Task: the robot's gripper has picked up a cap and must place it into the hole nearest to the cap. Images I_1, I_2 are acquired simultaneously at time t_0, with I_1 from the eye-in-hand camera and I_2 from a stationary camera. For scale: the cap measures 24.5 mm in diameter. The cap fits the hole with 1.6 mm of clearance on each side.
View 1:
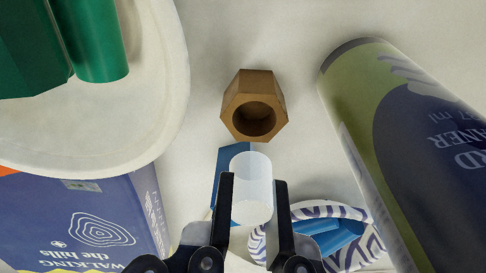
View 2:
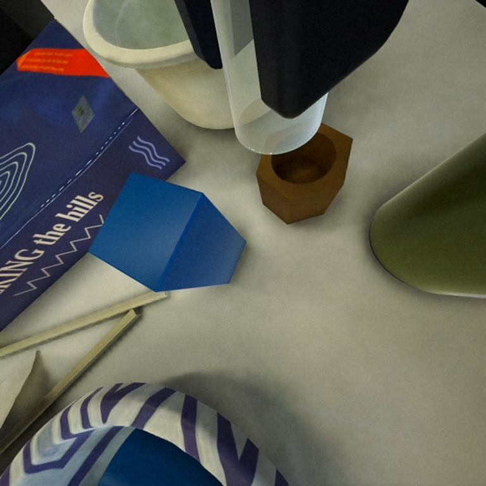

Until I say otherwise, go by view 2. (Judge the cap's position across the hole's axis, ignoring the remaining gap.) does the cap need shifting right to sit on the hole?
yes

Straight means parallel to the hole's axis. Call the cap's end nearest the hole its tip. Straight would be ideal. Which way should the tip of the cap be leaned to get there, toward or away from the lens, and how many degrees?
Away from the lens, 3°

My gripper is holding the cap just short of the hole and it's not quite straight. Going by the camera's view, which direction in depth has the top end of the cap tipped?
Away from the camera

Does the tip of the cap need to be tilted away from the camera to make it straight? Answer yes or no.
yes

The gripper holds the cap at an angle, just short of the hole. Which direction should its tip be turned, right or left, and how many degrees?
Right, 3 degrees

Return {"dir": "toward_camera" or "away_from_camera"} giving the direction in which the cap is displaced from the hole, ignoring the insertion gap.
{"dir": "toward_camera"}
